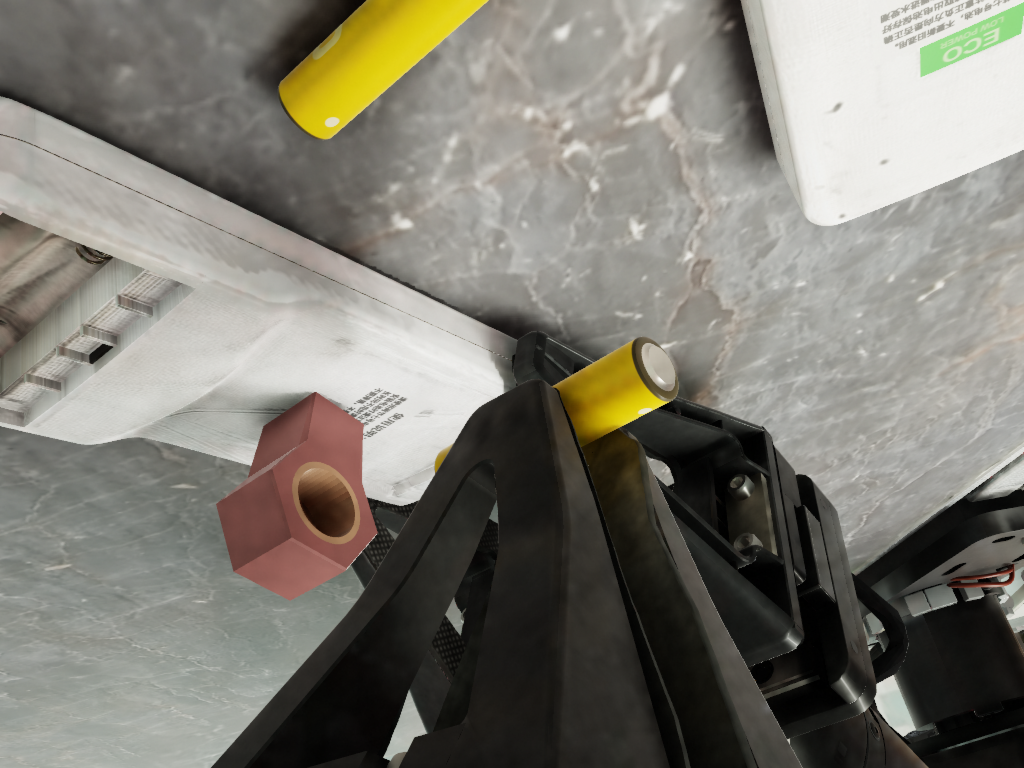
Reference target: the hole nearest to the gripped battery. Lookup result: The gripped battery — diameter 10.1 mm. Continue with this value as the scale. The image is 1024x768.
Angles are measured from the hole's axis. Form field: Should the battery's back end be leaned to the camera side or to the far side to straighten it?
The back end should be leaned 7° to the far side.

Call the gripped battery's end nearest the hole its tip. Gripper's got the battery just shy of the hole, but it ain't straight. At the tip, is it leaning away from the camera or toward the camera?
Away

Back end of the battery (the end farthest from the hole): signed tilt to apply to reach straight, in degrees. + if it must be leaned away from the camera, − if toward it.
7°

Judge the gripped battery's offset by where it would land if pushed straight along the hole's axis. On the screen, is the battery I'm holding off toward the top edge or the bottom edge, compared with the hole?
bottom

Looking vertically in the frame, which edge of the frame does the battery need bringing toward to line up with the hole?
The top edge
